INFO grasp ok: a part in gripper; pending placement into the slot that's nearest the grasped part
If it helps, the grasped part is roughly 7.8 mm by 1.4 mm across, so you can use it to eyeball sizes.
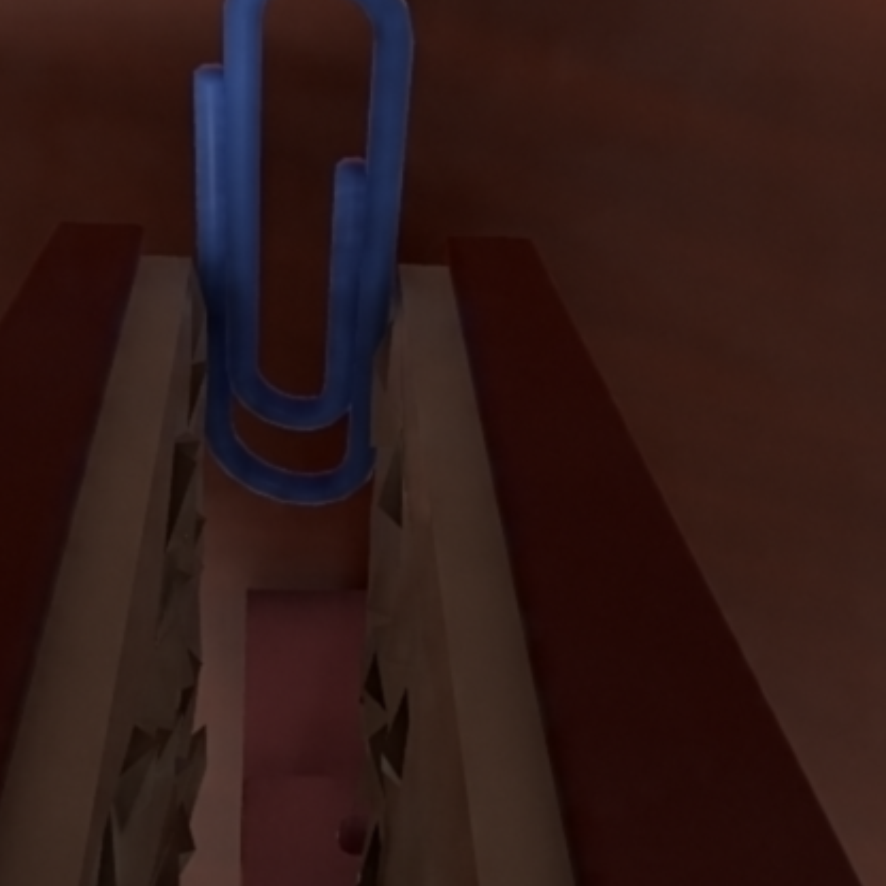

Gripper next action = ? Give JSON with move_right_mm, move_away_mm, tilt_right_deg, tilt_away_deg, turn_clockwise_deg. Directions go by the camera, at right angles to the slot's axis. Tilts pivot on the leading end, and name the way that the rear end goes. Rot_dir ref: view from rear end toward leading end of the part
{"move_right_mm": 8.3, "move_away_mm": -0.6, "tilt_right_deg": 1, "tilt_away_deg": -4, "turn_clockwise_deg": -15}

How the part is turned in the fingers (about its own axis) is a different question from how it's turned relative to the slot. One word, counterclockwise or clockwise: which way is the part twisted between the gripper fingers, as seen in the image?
clockwise

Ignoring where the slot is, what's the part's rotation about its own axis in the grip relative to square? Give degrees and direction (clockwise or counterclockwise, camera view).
14.2° clockwise
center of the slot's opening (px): (414, 834)
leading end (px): (287, 497)
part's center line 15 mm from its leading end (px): (295, 241)
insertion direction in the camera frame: [-0.07, 0.68, 0.73]
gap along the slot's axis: 3.0 cm
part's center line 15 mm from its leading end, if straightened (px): (301, 262)
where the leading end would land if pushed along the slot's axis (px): (268, 805)
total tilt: 4.4 degrees
